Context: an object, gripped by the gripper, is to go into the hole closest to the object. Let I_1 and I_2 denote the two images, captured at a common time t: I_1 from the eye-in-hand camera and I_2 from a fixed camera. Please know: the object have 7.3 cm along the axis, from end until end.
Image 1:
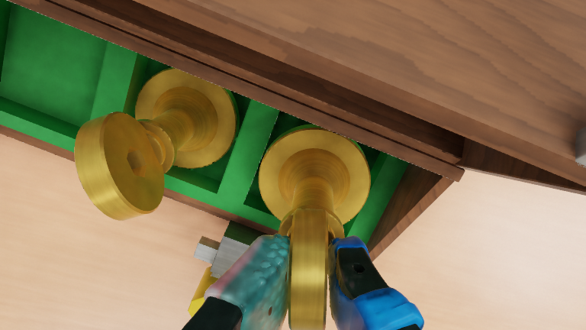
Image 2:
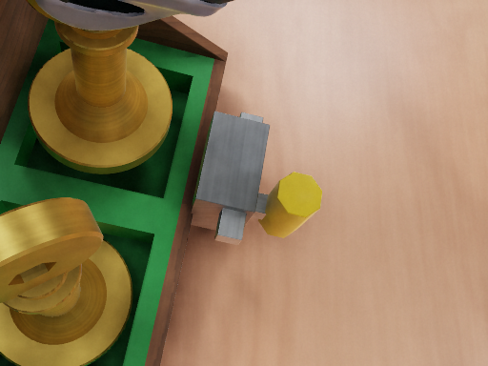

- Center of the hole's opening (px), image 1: (314, 177)
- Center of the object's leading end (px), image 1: (314, 176)
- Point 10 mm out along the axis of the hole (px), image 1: (314, 187)
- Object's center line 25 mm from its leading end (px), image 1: (312, 206)
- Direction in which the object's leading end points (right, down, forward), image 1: [0.07, -0.34, 0.94]
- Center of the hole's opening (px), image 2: (109, 117)
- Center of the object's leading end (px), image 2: (102, 111)
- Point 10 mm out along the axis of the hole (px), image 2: (108, 101)
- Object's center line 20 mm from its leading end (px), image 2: (100, 75)
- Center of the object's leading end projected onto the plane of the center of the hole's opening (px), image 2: (103, 118)
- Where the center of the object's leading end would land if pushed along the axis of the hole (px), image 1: (314, 172)

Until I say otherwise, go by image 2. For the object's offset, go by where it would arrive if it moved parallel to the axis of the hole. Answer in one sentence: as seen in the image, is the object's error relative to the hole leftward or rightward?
Its error is leftward.

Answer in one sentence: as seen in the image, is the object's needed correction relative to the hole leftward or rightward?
Its needed correction is rightward.

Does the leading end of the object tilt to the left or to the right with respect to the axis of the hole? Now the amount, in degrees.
1 degree left
